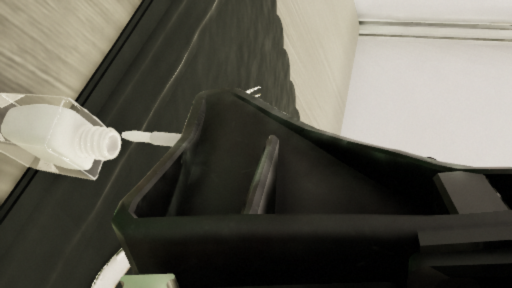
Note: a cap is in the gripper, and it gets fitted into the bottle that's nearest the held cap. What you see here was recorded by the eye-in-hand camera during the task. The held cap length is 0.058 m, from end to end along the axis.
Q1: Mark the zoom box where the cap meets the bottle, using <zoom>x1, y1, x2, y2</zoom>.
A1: <zoom>80, 80, 190, 190</zoom>
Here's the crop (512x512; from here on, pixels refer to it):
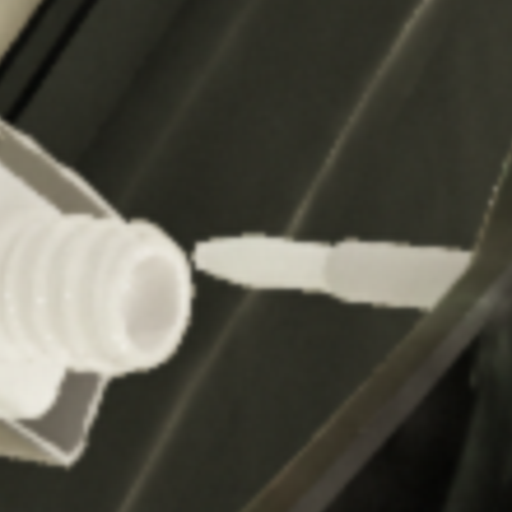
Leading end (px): [203, 256]
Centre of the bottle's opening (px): [153, 301]
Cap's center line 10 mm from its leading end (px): [319, 267]
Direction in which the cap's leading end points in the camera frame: [-0.93, -0.09, 0.35]
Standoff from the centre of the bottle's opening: 5.2 mm
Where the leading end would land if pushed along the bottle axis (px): [144, 249]
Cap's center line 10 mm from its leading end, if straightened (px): [319, 270]
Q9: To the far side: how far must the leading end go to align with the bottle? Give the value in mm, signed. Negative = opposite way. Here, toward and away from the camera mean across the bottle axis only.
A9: 2.0
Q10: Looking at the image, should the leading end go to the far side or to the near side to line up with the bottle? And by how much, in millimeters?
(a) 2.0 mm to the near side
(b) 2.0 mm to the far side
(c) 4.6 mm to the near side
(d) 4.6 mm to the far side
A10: b
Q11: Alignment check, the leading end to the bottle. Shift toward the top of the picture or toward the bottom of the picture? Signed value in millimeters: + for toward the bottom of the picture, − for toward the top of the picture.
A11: 3.9
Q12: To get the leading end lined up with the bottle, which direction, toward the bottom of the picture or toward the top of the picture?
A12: Down
